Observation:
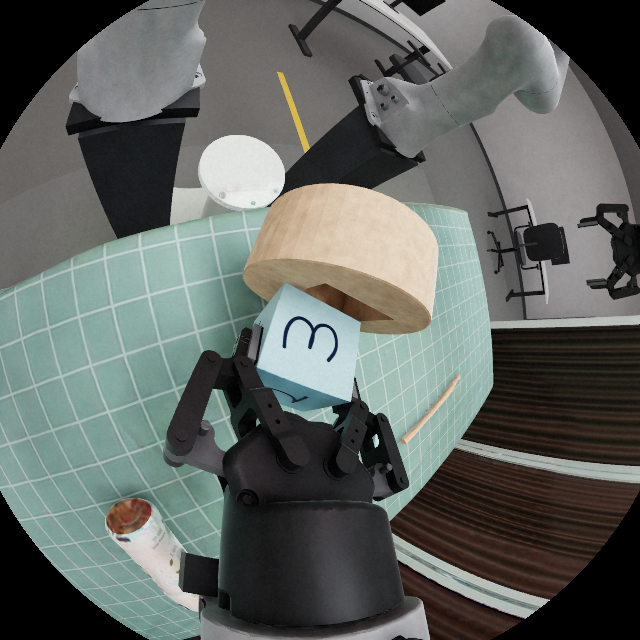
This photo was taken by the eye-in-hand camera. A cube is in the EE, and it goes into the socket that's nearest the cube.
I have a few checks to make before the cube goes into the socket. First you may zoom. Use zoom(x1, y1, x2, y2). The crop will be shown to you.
zoom(220, 210, 510, 500)
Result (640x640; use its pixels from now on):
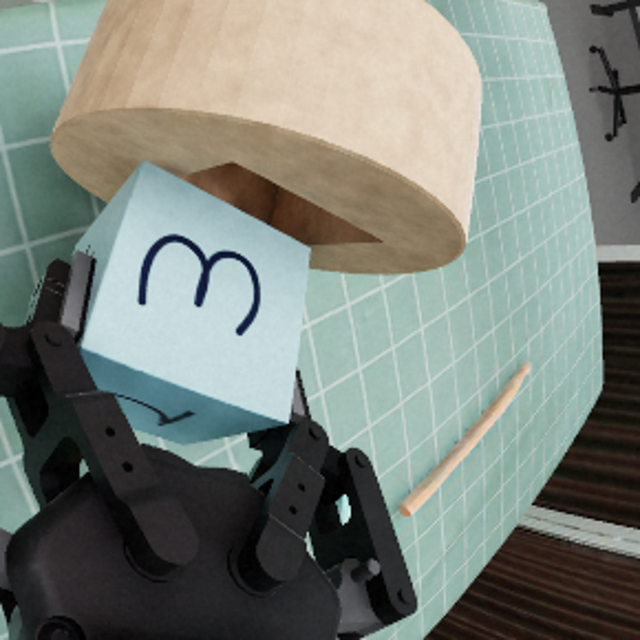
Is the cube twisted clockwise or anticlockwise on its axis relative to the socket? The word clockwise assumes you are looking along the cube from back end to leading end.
anticlockwise
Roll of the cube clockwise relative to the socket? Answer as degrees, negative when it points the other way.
-8
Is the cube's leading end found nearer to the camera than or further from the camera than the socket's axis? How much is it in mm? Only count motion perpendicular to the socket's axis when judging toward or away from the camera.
Hard to tell from this view: somewhere between 9.0 mm further and 21.0 mm further. I'd look again from closer, or from another side.
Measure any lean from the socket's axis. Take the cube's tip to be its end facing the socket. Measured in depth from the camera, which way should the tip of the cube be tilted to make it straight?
Toward the camera
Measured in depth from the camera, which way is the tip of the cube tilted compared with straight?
Away from the camera
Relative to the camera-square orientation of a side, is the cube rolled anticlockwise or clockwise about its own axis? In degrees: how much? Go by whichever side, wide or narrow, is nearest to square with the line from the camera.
clockwise, 21 degrees
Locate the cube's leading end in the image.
(184, 245)
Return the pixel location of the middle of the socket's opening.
(252, 214)
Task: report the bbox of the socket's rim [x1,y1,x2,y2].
[130, 161, 384, 247]
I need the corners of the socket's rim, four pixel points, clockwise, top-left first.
(130, 190), (232, 161), (384, 241), (264, 247)
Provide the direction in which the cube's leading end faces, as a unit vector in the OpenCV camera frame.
[0.18, -0.82, 0.55]
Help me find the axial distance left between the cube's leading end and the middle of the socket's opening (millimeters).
15.4 mm
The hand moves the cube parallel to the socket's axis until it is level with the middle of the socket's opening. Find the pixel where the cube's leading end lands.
(195, 208)
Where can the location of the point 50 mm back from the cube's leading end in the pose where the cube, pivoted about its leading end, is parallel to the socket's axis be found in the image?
(149, 371)
